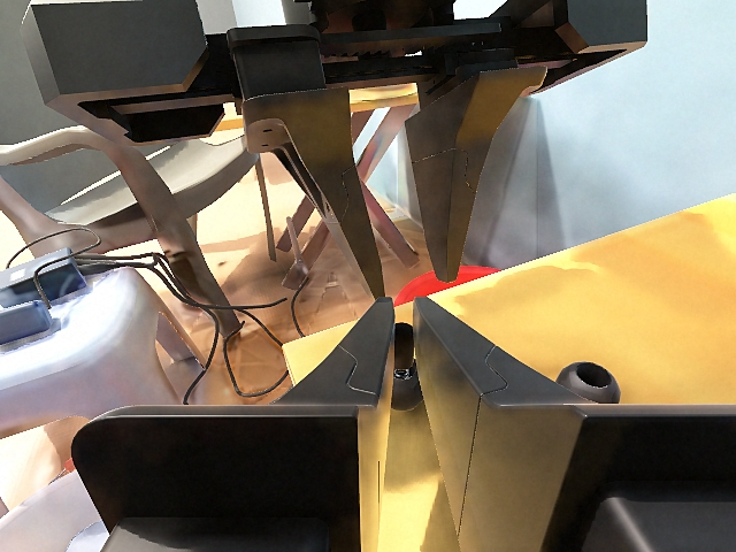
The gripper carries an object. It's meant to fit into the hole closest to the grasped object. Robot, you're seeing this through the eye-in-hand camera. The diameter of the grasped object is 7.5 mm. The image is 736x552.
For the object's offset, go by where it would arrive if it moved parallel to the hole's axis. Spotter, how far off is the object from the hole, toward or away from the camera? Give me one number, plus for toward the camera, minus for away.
+2.0 mm

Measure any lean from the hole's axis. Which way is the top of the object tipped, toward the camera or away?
away

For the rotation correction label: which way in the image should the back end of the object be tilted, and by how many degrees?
Left, 2°

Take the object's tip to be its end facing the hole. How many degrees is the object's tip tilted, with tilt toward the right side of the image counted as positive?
-2°
